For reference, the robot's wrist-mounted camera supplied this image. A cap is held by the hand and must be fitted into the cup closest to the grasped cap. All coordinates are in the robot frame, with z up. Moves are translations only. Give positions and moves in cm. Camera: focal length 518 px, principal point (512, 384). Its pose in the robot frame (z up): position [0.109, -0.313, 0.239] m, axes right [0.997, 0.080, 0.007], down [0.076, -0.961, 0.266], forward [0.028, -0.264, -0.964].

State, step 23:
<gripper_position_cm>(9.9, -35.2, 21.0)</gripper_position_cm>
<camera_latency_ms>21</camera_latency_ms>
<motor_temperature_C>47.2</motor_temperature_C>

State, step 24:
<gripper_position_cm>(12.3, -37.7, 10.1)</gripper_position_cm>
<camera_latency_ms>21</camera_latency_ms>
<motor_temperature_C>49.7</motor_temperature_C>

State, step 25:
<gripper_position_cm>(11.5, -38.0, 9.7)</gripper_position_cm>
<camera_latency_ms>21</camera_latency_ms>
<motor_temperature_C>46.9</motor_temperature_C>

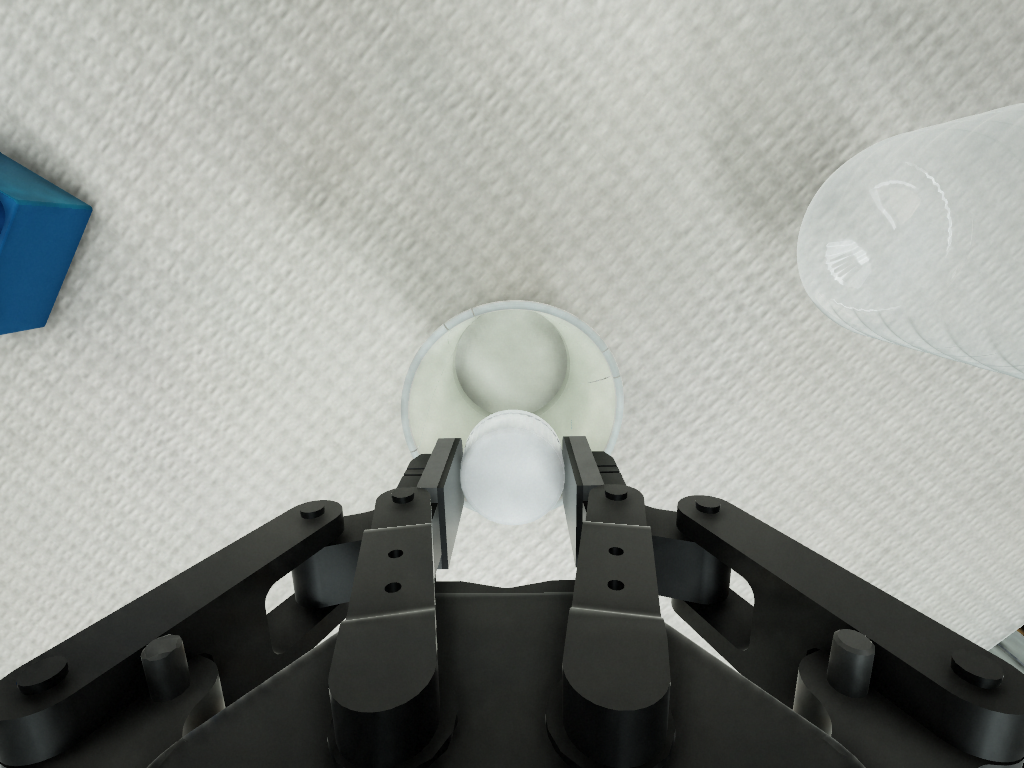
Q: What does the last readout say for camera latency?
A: 21 ms
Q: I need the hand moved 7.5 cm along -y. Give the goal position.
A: (11.5, -45.5, 9.7)
